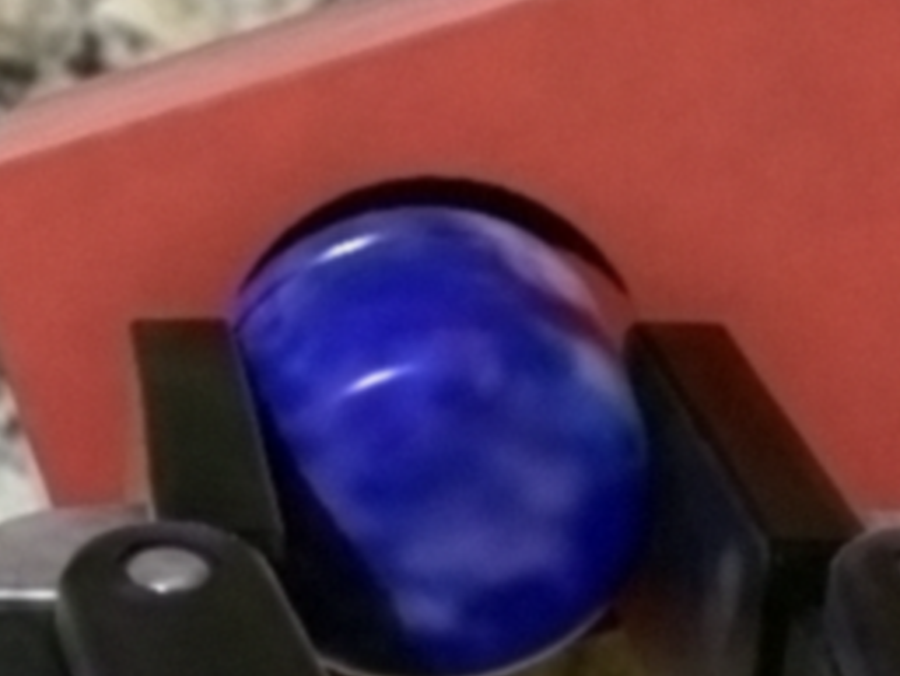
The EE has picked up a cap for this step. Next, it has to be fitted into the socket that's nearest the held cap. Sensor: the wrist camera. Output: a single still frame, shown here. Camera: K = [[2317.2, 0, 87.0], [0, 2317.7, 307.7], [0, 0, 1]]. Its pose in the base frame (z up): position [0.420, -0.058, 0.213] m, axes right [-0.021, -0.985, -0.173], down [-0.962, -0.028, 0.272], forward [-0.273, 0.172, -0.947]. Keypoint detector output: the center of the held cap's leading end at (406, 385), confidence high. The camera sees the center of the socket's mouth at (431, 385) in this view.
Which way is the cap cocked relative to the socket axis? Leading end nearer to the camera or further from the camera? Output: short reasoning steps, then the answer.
Leading end at (406, 385)
10 mm back along its center line: (426, 460)
If it were straight, that would be at (401, 427)
The difference has a component of 32.0 px further from the camera
At about 13.22 px/mm, that's 32.0 / 13.22 = 2.4 mm
Its back end leans asin(2.4 / 10) = 14° that way, so its leading end points nearer to the camera
Answer: Nearer
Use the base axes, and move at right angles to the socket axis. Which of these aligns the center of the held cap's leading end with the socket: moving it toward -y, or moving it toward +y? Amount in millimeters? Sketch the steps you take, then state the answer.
Move to the right ≈ 1.9 mm, along [-0.10, -1.00, 0.00]
Move further from the camera ≈ 3.0 mm, along [-1.00, 0.10, 0.00]
y: 1.9 × -1.0 + 3.0 × 0.1 = -1.6 mm
Answer: -y, 1.6 mm
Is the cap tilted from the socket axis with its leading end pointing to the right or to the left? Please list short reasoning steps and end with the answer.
Leading end at (406, 385)
10 mm back along its center line: (426, 460)
If it were straight, that would be at (401, 427)
The difference has a component of 28.9 px to the right
At about 14.14 px/mm, that's 28.9 / 14.14 = 2.0 mm
Its back end leans asin(2.0 / 10) = 12° that way, so its leading end points to the left
Answer: Left
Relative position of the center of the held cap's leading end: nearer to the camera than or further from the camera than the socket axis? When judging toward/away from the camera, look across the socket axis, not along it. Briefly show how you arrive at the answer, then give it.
Leading end at (406, 385), socket at (431, 385)
Gap along the axis ≈ 9.9 mm
Pushed straight in, it lands at (412, 347)
Its miss has a component of 35.6 px nearer to the camera
Scale that way ≈ 12.0 px/mm
Offset = 35.6 / 12.0 = 3.0 mm
Answer: Nearer
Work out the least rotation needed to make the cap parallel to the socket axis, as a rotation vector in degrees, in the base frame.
[-11, 15, 0]
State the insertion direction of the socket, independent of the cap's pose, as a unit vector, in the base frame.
[0.00, 0.00, -1.00]
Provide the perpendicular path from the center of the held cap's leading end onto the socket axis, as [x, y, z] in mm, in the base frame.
[-3.1, -1.6, 0.0]
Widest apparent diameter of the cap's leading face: 409 px
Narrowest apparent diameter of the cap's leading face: 337 px
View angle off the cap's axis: 34°
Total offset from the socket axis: 3.5 mm
